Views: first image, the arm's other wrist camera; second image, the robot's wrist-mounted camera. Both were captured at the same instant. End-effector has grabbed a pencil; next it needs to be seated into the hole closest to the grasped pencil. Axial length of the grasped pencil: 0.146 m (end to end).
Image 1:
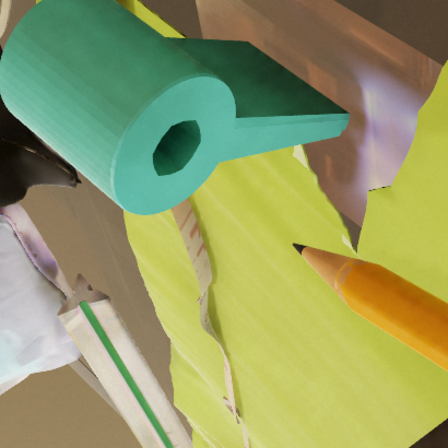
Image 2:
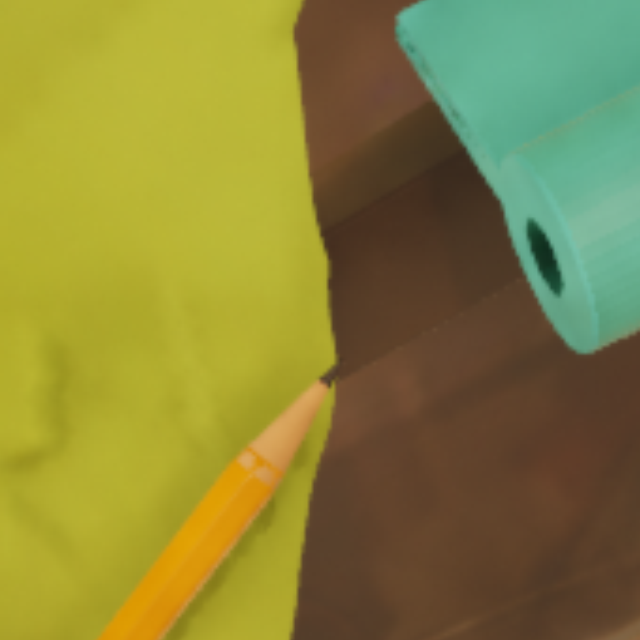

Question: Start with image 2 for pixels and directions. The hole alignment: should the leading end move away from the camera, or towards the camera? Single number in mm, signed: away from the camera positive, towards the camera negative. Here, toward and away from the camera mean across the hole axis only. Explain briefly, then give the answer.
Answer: Image 2: leading end at (342, 359), hole at (544, 257)
Image 1: leading end at (293, 244), hole at (177, 148)
Let g be the gap along the axis, d the offset away from image 2's camera, and s the offset downward in image 2
s ≈ 0.0 mm
In image 2 it looks 26.3 mm out along the axis: 0.97 g + 0.23 d = 26.3
In image 1 it looks 0.4 mm across the axis (down is positive): -0.99 d - 0.13 s = 0.4
Solving: g = 27.2 mm, d = -0.4 mm
Final answer: 0.4
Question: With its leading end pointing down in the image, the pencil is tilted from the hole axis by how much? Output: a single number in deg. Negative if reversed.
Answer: -27
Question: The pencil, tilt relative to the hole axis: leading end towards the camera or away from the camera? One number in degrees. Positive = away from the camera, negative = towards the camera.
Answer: -2
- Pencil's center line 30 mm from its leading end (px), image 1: (415, 317)
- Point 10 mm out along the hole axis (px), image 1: (218, 181)
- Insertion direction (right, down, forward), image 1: [-0.71, -0.59, 0.39]
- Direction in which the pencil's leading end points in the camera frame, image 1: [-0.53, -0.37, 0.76]
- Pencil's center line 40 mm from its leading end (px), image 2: (157, 602)
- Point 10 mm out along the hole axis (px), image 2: (468, 296)
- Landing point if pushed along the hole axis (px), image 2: (545, 257)
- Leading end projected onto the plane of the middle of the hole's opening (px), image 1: (175, 149)
